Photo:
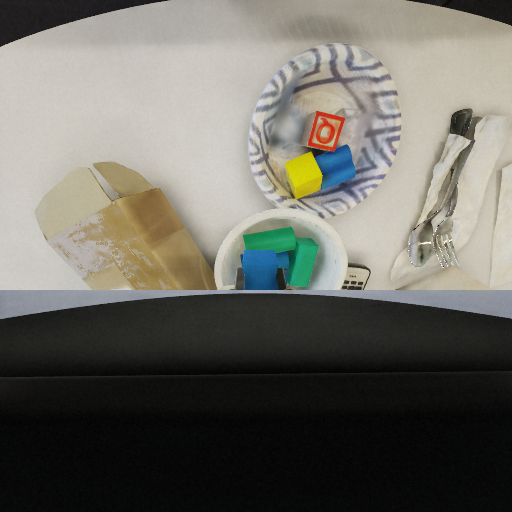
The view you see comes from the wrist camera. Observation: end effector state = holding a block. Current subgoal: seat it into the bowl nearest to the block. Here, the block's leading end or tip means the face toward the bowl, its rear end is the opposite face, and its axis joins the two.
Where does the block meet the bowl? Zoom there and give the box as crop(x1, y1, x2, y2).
crop(70, 120, 350, 400)
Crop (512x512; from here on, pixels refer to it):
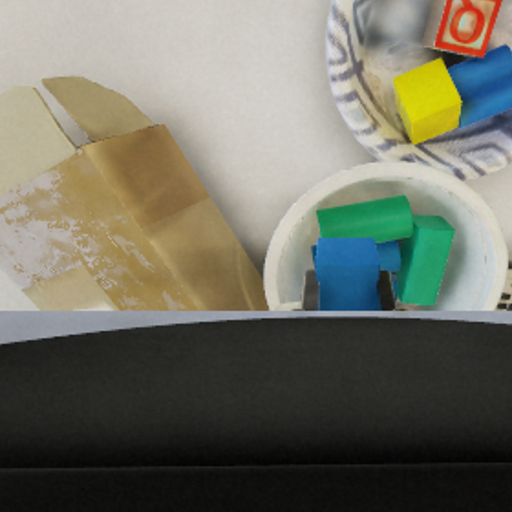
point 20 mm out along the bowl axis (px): [390, 300]
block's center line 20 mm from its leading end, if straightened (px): [347, 305]
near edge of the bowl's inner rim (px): [369, 178]
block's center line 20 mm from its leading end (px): [346, 306]
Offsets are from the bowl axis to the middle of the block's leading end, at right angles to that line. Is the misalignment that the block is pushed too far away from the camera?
No
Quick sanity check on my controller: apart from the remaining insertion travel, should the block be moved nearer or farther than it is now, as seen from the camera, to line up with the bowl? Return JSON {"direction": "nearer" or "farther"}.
{"direction": "farther"}
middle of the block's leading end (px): [345, 285]
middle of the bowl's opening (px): [385, 282]
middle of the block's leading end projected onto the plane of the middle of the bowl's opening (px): [343, 262]
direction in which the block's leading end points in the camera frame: [-0.02, -0.46, 0.89]
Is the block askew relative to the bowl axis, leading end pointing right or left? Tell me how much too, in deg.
right, 1°
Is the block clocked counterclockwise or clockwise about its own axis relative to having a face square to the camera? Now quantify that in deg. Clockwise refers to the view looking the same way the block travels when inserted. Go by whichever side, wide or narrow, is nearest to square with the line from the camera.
clockwise, 3°
